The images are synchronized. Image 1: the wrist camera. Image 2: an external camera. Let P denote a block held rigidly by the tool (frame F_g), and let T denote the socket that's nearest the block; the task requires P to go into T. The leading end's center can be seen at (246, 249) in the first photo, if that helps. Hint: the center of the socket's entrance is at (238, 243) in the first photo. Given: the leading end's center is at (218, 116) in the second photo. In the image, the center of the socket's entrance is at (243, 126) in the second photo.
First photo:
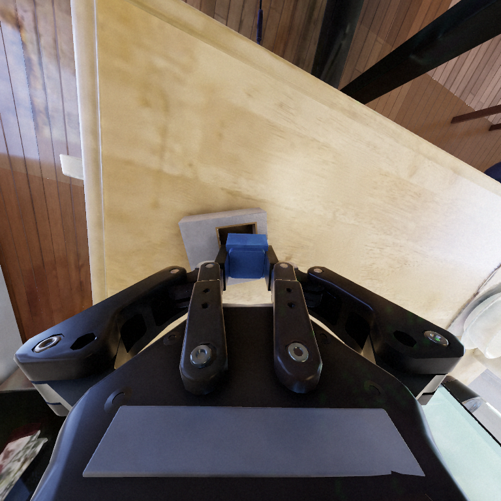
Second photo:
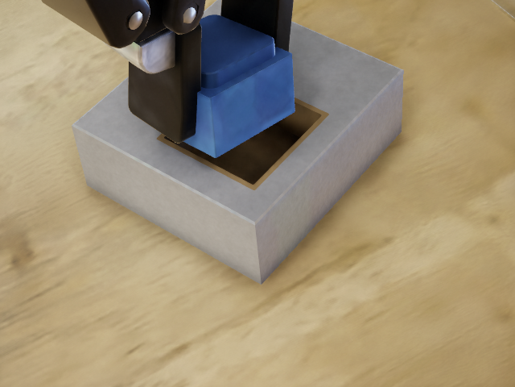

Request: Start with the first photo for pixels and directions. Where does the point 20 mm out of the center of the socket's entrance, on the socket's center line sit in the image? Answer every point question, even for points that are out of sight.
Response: (242, 252)
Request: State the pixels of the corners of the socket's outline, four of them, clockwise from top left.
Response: (217, 228), (255, 223), (257, 256), (223, 262)
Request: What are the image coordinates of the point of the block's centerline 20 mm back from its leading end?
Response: (246, 262)
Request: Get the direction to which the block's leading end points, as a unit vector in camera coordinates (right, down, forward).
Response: [-0.02, -0.53, 0.85]
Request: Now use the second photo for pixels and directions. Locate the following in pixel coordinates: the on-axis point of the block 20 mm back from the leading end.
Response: (212, 54)
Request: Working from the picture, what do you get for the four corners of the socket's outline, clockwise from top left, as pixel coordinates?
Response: (163, 137), (233, 72), (322, 115), (253, 185)
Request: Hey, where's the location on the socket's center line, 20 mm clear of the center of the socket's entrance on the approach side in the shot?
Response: (237, 75)
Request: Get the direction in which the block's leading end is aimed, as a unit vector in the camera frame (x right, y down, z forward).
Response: [0.06, 0.82, 0.57]
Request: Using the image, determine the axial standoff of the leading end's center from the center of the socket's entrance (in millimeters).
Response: 6.7 mm
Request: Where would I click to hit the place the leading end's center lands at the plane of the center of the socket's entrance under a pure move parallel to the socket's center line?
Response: (220, 132)
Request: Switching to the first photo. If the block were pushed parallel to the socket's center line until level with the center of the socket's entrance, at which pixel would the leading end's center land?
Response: (245, 246)
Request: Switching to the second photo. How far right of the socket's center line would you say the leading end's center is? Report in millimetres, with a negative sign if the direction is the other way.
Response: -6.9
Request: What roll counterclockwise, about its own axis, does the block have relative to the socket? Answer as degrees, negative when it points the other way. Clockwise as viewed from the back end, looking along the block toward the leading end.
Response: -7
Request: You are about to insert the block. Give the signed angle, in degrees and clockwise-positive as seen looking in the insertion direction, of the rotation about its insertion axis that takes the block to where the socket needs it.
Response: -7°
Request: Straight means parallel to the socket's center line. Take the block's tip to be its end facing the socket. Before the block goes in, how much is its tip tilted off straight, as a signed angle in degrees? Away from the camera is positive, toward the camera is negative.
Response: -13°
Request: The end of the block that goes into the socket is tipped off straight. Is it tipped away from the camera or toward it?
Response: toward
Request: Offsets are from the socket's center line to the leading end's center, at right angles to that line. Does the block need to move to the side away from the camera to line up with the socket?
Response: Yes
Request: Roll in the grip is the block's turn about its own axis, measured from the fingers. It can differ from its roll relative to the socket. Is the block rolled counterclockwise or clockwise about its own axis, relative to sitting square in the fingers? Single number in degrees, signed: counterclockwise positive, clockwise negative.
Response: -2
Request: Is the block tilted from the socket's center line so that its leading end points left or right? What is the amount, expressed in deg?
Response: Left, 2 deg
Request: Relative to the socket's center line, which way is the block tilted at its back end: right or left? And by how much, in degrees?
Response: Right, 2 deg
